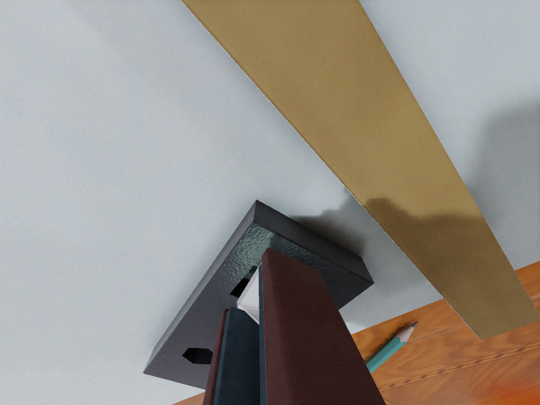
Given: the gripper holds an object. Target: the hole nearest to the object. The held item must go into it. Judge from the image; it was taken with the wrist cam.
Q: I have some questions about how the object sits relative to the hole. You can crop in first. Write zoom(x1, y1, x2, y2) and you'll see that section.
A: zoom(200, 150, 400, 350)
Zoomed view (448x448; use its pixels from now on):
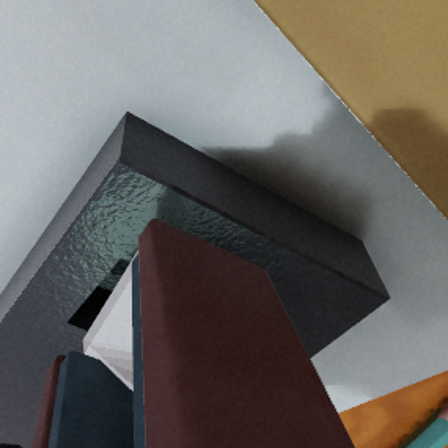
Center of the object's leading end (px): [167, 307]
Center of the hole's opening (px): [143, 313]
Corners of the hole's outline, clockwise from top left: [120, 257], [222, 304], [162, 361], [66, 322]
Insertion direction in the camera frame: [0.02, -0.50, 0.87]
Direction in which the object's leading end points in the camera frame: [-0.22, -0.45, 0.86]
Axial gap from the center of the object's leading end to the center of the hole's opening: 7.1 mm
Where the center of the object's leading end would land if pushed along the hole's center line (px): [167, 274]
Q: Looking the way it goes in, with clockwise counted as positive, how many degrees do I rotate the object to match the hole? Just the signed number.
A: +3.5
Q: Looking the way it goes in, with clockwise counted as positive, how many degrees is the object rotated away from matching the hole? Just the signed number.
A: -3.5
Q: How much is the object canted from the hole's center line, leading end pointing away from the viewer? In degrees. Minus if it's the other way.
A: +2.3
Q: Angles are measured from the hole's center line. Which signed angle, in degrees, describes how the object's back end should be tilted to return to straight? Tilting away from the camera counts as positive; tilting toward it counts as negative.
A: +2.3°
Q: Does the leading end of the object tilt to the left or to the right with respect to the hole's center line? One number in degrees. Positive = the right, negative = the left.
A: -13.9
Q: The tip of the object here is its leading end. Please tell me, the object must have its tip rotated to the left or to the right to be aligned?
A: To the right.
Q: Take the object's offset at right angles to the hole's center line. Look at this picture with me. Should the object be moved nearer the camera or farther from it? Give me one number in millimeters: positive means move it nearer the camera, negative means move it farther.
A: -11.2 mm
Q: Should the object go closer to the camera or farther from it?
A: Farther
